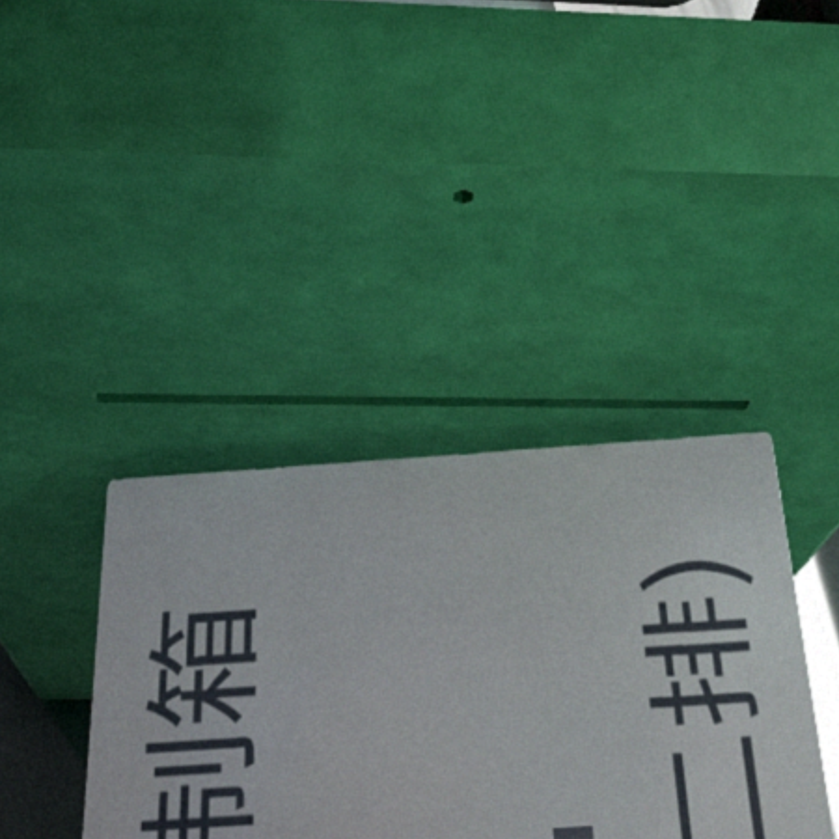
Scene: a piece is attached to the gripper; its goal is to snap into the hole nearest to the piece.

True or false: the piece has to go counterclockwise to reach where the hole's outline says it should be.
False.
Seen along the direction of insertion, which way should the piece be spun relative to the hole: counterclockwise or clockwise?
It should be spun clockwise.
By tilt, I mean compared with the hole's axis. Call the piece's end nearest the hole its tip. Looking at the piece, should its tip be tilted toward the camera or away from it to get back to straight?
away
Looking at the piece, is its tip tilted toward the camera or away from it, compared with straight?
toward
